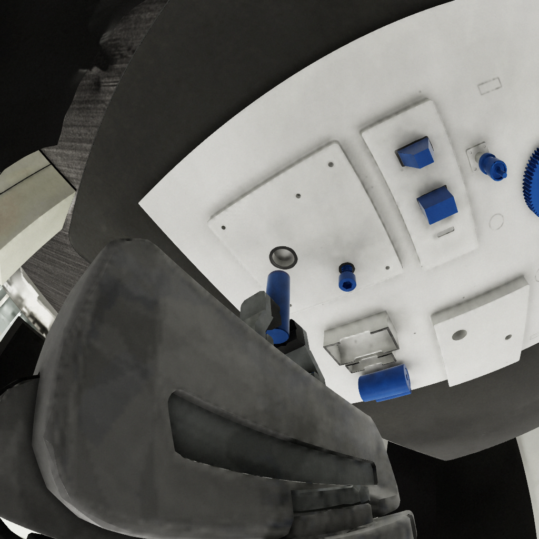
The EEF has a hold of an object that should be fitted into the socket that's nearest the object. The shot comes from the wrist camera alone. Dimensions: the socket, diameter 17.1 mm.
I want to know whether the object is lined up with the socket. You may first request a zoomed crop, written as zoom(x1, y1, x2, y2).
zoom(220, 210, 340, 330)
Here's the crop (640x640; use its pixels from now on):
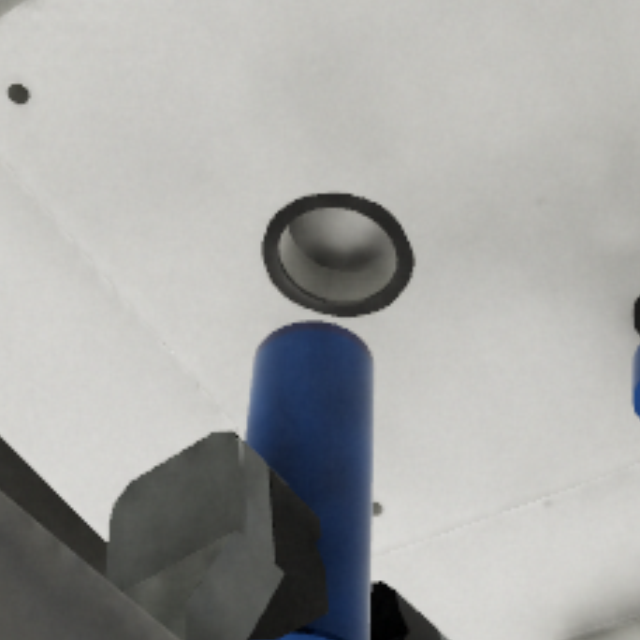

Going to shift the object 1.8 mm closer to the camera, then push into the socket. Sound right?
No. Swing the object's rear end 7.3 degrees left, pivoting on its leading end. Then make that move, and guide it straight in.
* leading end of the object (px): (313, 364)
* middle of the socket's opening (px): (337, 257)
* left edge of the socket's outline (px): (278, 243)
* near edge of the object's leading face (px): (324, 318)
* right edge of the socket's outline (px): (395, 271)
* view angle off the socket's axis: 37.2 degrees
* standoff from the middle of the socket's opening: 21.5 mm
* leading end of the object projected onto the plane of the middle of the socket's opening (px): (337, 267)
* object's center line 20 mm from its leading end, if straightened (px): (288, 470)
